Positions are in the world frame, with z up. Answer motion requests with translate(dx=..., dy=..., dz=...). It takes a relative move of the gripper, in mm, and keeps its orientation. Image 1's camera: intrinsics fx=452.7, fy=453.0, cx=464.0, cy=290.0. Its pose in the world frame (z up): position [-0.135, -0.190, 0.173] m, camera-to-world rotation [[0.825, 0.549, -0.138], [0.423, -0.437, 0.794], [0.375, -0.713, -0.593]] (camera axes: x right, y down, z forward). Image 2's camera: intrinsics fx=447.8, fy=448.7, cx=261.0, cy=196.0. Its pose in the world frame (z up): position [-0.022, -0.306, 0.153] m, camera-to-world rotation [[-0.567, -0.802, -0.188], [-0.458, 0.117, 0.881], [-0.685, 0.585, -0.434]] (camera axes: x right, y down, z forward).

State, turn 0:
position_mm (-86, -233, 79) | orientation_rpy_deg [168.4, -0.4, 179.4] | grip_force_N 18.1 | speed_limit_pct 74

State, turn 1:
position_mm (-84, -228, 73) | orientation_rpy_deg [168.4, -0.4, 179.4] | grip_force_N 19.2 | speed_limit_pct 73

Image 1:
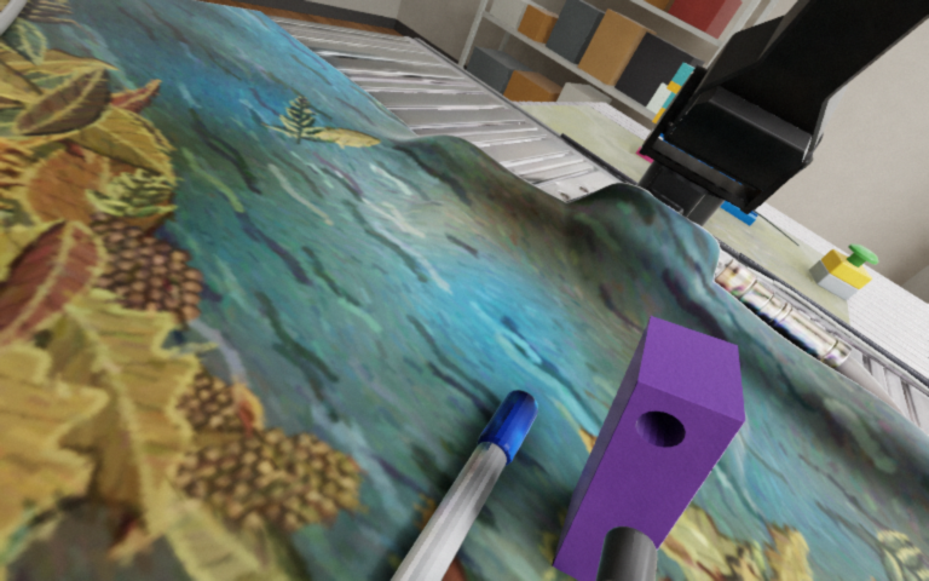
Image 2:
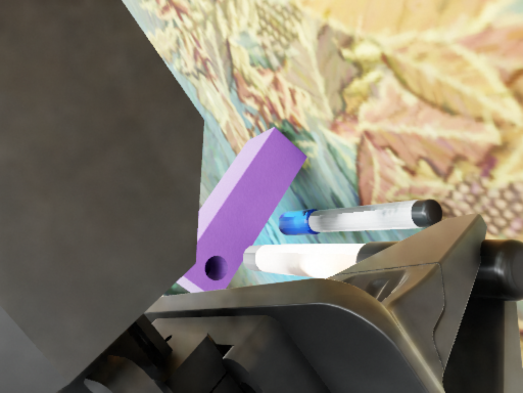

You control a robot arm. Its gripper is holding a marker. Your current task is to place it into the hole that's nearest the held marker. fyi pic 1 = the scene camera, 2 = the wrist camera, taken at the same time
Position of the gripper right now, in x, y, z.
(-84, -228, 73)

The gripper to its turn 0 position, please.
translate(dx=-2, dy=-5, dz=6)

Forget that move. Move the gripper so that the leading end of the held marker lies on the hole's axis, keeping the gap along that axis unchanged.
translate(dx=-1, dy=0, dz=8)
